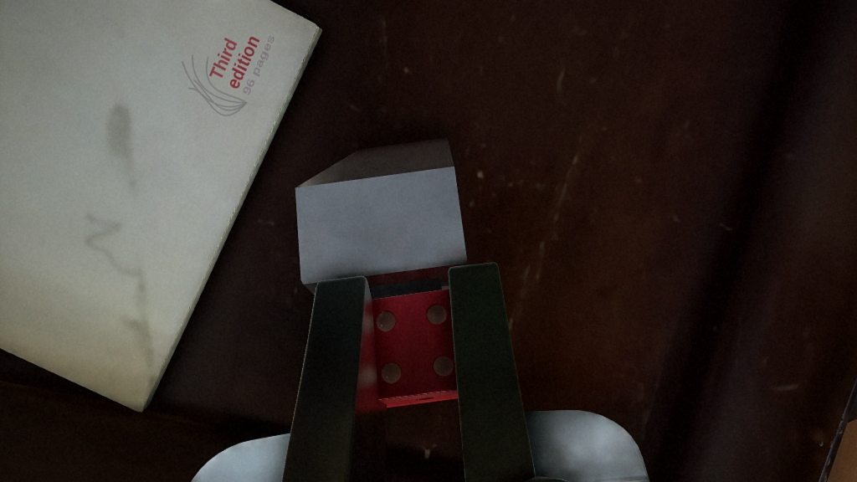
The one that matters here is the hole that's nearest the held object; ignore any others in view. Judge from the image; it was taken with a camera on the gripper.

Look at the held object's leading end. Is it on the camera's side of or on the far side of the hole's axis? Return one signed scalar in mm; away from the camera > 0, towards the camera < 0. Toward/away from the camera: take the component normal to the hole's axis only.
-9.3

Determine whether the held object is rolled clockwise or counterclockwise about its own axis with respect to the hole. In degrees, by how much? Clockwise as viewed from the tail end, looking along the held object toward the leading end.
Counterclockwise, 1°

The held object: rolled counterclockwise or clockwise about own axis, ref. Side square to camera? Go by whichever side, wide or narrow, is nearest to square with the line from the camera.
Counterclockwise
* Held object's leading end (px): [413, 303]
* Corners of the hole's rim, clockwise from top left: [341, 290], [439, 277], [444, 299], [357, 310]
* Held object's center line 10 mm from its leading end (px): [420, 367]
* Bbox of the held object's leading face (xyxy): [358, 286, 461, 318]
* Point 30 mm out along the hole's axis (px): [414, 479]
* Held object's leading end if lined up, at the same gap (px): [398, 317]
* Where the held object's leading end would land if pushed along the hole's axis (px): [410, 279]
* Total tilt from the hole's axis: 1°
